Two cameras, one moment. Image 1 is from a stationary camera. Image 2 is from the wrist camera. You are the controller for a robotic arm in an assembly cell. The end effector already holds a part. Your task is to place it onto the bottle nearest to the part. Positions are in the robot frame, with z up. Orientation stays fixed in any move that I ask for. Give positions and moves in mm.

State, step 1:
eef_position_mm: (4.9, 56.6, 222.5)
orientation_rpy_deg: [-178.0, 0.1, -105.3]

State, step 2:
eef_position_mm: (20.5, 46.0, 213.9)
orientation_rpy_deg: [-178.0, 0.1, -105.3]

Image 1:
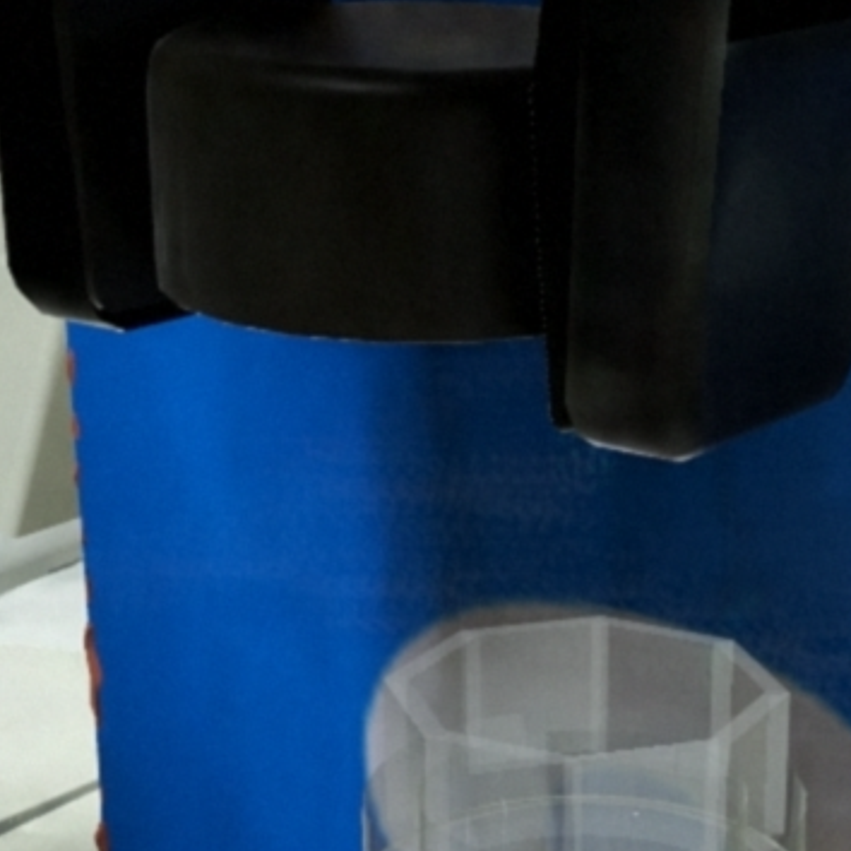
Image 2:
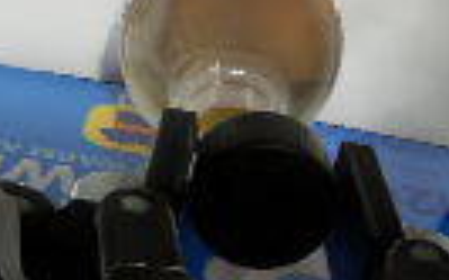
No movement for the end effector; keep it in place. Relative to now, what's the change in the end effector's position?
(0.0, 0.0, 0.0)
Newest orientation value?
[-178.0, 0.1, -105.3]
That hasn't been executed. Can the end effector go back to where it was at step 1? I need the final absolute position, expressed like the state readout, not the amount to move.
(4.9, 56.6, 222.5)
